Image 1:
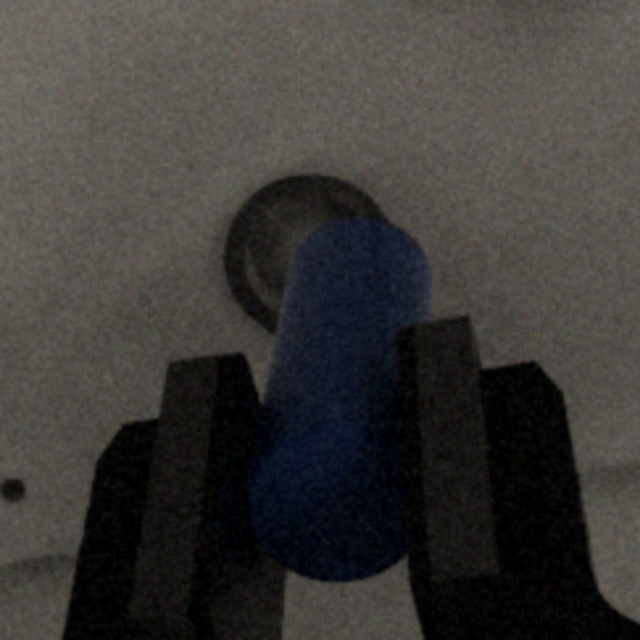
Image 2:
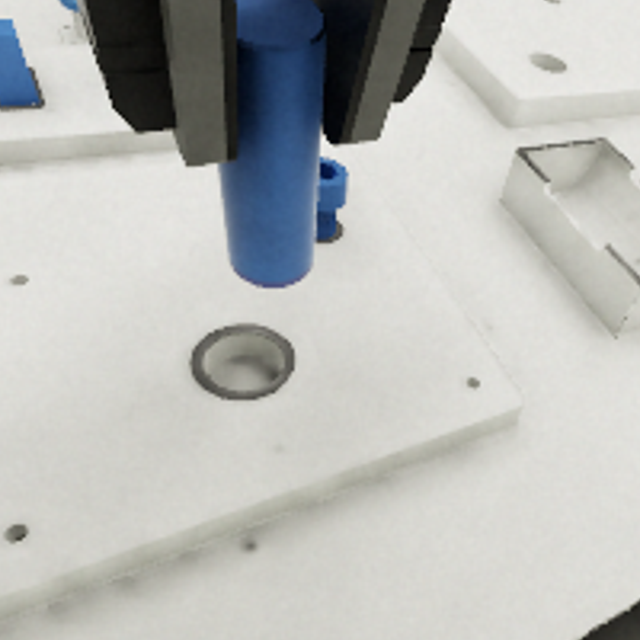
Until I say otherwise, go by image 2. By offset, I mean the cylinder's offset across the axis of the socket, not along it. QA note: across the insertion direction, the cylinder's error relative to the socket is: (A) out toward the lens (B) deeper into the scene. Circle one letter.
B
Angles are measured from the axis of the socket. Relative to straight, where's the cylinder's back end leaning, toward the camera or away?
It's leaning toward the camera.
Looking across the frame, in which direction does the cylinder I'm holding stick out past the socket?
To the right.
